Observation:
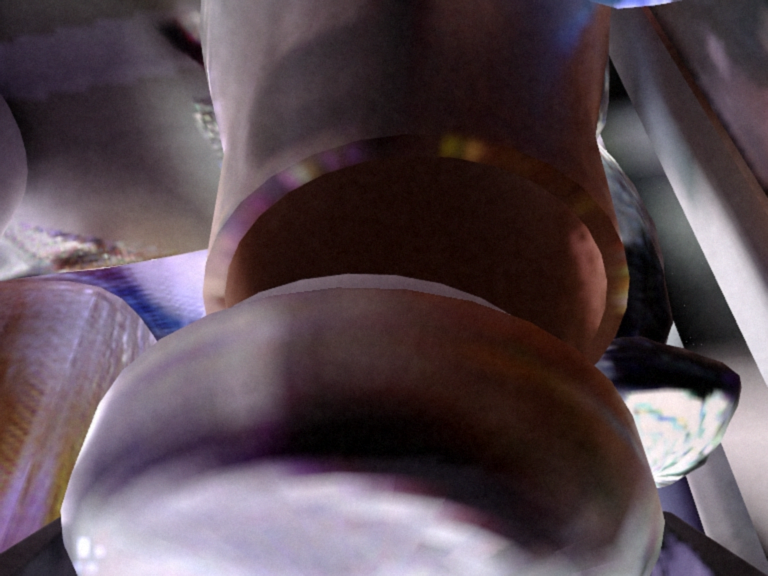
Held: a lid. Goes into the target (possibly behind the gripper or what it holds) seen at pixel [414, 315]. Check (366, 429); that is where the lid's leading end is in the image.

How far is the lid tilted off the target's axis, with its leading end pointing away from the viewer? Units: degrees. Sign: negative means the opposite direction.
4
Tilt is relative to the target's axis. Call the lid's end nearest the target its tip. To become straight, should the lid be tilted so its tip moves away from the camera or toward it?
It should be tilted so its tip moves toward the camera.
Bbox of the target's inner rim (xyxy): [226, 156, 606, 427]
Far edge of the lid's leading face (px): (371, 539)
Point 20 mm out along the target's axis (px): (418, 398)
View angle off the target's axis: 46°
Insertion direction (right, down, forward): [0.00, -0.69, 0.73]
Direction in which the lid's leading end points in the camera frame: [0.00, -0.64, 0.77]
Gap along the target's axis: 26.4 mm
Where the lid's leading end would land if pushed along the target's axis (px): (369, 315)
